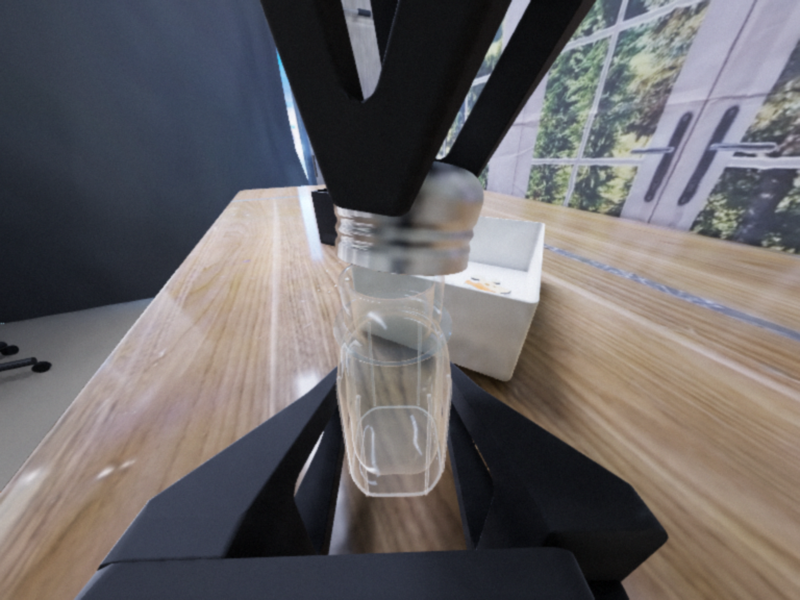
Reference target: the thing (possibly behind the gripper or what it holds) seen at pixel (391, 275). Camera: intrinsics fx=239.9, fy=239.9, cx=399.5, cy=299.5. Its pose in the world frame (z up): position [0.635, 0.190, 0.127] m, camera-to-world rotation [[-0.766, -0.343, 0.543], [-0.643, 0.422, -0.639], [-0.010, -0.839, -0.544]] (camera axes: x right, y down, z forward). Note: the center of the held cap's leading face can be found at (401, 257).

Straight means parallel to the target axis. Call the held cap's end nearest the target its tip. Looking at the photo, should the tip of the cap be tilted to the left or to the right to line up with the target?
To the right.
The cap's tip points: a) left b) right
a
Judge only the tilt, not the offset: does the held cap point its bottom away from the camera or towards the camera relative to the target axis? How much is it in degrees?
10.8° towards
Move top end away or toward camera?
toward
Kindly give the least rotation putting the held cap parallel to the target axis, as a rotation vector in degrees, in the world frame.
[-12, -2, 0]
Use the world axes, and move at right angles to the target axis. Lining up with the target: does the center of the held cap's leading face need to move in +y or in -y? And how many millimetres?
1 mm -y
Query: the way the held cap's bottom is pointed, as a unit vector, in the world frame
[-0.04, 0.22, -0.98]
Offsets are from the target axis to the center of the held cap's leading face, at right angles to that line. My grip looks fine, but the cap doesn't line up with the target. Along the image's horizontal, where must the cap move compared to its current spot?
To the left of it.
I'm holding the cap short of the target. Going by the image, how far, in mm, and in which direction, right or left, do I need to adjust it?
3 mm, left
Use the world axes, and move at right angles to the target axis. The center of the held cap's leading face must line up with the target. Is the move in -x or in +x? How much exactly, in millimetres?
4 mm +x
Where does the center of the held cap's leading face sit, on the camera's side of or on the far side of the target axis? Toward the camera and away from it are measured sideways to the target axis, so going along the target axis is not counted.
Camera's side
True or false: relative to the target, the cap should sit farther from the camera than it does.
True
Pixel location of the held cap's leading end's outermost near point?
(405, 275)
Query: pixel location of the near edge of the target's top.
(391, 305)
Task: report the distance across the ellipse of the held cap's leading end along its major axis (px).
133
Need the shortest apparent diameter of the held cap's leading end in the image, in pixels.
28
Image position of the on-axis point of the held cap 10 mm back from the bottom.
(405, 216)
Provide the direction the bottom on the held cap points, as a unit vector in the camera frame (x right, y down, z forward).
[-0.10, 0.92, 0.37]
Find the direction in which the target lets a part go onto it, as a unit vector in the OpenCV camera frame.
[0.01, 0.84, 0.54]
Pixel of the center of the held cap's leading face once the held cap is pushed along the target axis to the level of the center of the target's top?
(401, 280)
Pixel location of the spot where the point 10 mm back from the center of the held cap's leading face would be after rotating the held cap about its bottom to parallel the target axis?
(401, 217)
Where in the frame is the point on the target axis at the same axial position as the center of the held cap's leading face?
(391, 252)
